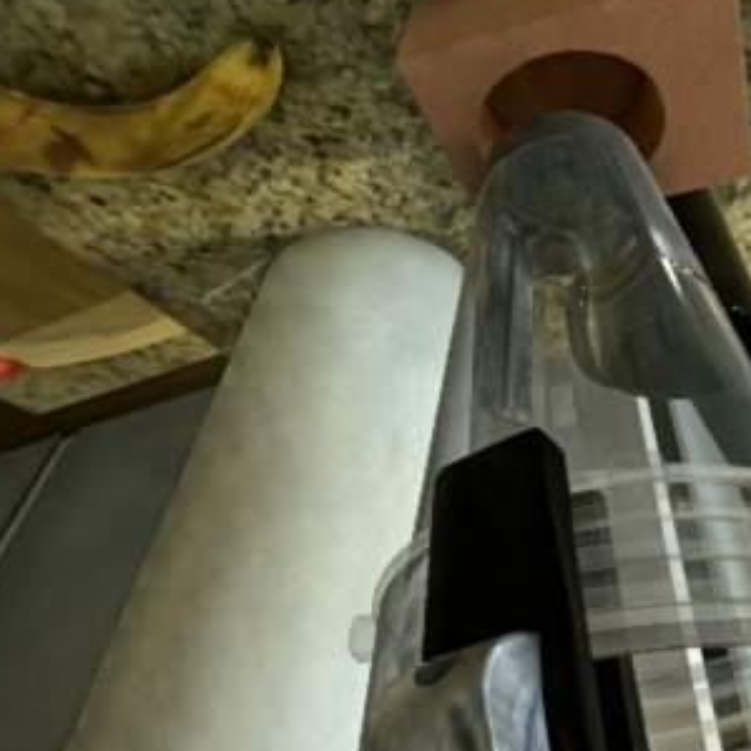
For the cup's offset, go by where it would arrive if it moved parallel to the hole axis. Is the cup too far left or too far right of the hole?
left

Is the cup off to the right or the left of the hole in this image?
The left

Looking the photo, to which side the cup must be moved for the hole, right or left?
Right

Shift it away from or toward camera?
Toward

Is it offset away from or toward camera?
Away

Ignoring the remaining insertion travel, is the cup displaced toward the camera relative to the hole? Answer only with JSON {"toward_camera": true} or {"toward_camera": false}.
{"toward_camera": false}

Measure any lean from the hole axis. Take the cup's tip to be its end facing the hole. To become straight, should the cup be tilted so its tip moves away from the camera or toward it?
It should be tilted so its tip moves toward the camera.
